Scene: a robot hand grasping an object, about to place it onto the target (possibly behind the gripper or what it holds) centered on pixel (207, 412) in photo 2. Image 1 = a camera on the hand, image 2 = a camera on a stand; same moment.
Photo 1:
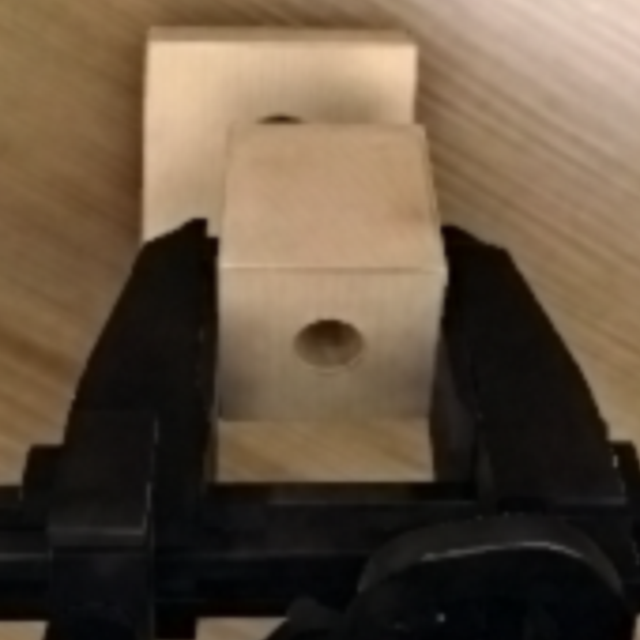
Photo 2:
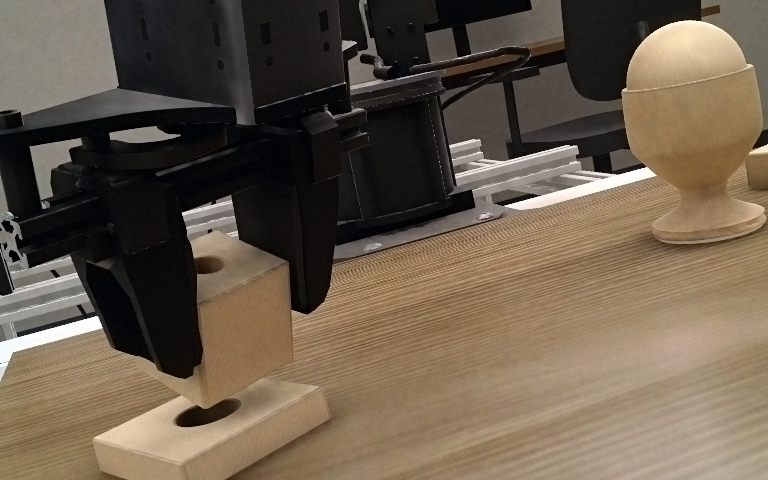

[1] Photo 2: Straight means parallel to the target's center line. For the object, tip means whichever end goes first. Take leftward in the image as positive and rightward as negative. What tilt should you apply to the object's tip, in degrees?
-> -7.7°
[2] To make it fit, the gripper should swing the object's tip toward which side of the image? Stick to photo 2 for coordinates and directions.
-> Right
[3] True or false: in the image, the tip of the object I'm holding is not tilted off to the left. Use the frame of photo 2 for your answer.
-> False
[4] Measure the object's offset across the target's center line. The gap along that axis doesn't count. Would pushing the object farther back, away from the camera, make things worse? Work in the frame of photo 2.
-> Yes
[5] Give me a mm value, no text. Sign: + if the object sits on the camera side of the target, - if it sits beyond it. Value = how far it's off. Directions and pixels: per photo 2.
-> -3.5
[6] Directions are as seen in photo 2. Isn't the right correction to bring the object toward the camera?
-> Yes
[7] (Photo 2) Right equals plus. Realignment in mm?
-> -5.5 mm
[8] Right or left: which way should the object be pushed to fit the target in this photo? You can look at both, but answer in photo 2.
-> It should be pushed to the left.
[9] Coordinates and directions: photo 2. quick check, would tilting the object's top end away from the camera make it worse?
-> no
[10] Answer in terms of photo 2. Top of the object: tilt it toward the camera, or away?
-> Away
